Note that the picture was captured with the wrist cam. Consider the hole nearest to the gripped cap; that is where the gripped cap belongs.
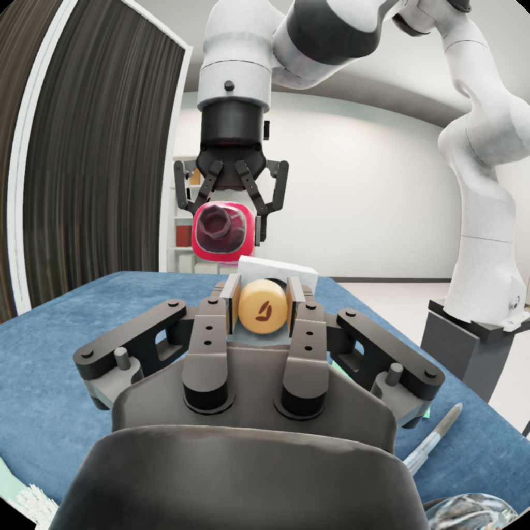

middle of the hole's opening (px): x=270, y=300
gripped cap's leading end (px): x=262, y=301
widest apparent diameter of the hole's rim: 47 px
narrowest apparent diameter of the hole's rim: 44 px
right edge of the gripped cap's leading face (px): x=285, y=298
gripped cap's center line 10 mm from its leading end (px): x=262, y=307
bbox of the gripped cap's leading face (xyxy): [239, 279, 285, 321]
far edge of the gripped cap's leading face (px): x=264, y=321
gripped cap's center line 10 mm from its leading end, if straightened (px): x=262, y=306
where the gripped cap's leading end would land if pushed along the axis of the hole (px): x=262, y=298
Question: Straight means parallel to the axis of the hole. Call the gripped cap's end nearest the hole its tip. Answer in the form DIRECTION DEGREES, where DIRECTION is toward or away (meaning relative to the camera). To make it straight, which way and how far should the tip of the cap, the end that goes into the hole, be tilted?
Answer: away 5
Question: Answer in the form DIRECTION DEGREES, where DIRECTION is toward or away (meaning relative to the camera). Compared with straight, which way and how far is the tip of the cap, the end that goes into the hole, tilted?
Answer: toward 5
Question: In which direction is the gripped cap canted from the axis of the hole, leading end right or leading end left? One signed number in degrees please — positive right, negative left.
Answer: 1
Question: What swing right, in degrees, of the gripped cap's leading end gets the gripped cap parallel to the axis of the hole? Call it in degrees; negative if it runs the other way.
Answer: -1
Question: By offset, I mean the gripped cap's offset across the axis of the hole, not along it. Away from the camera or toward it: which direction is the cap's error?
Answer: Toward the camera.
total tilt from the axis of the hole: 5°
